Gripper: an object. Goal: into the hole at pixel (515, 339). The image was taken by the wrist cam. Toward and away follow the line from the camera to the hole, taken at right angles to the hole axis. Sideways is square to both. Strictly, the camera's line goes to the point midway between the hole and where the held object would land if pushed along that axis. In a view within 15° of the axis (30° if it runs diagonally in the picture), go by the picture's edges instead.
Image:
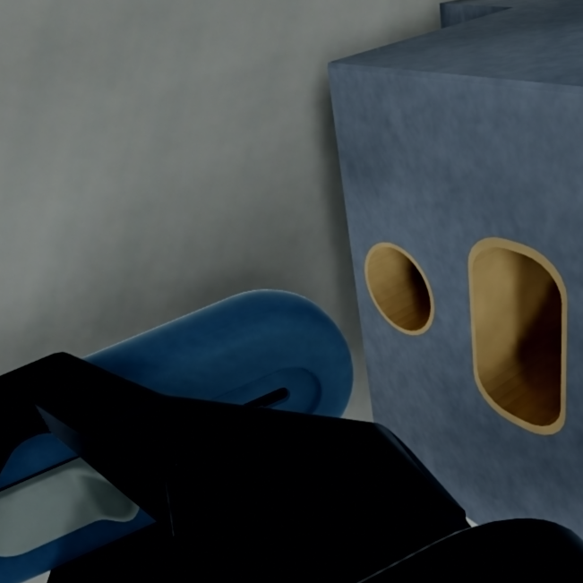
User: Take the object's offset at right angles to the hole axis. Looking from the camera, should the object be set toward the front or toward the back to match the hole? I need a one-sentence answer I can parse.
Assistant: It should be set toward the front.
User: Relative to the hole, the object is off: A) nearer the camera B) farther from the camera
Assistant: B
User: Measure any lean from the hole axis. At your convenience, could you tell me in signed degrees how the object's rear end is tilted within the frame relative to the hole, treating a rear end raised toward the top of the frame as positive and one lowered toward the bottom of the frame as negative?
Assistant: +6°
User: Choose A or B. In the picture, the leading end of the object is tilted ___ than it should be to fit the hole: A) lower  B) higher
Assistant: A
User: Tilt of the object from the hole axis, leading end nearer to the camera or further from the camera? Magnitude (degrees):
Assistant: 18° nearer
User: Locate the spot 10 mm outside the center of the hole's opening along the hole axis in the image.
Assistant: (478, 362)
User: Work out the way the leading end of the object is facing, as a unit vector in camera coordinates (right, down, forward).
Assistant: [0.91, -0.37, 0.18]
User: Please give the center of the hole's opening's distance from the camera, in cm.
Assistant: 14.2 cm
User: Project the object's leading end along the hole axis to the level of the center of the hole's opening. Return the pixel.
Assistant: (468, 278)
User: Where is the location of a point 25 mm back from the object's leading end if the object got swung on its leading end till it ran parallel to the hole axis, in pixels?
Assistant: (221, 412)
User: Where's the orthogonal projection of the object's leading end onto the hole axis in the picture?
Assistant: (394, 415)
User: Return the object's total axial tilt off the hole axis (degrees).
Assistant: 19
